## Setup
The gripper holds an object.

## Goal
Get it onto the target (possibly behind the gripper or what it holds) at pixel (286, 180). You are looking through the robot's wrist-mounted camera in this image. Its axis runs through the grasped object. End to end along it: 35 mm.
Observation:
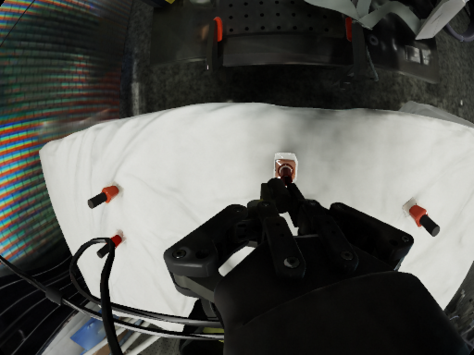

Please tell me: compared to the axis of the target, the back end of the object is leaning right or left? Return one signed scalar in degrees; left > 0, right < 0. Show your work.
Leading end at (275, 186)
30 mm back along its center line: (281, 201)
If it were straight, that would be at (274, 199)
The difference has a component of 7.4 px right
At about 1.29 px/mm, that's 7.4 / 1.29 = 5.7 mm
Its back end leans asin(5.7 / 30) = 11° that way, so its leading end points left
So: -11
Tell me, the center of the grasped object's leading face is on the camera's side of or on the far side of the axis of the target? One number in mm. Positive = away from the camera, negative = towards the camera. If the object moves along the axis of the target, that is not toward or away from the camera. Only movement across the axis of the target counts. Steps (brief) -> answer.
Leading end at (275, 186), target at (286, 180)
Gap along the axis ≈ 19.4 mm
Pushed straight on, it lands at (275, 179)
Its miss has a component of 0.8 px towards the camera
Scale that way ≈ 0.95 px/mm
Offset = 0.8 / 0.95 = 0.8 mm
So: -0.8
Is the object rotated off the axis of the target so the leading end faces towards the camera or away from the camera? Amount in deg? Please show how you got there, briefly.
Leading end at (275, 186)
30 mm back along its center line: (281, 201)
If it were straight, that would be at (274, 199)
The difference has a component of 2.4 px away from the camera
At about 1.18 px/mm, that's 2.4 / 1.18 = 2.0 mm
Its back end leans asin(2.0 / 30) = 4° that way, so its leading end points towards the camera
So: towards, 4°
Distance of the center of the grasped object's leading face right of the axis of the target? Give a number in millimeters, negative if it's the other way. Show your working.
Leading end at (275, 186), target at (286, 180)
Gap along the axis ≈ 19.4 mm
Pushed straight on, it lands at (275, 179)
Its miss has a component of 10.8 px left
Scale that way ≈ 1.0 px/mm
Offset = 10.8 / 1.0 = 10.8 mm
So: -10.8
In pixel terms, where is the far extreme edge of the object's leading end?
(275, 194)
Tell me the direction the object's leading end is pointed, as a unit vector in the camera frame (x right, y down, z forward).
[0.01, -0.36, 0.93]
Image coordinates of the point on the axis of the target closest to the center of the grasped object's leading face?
(287, 186)
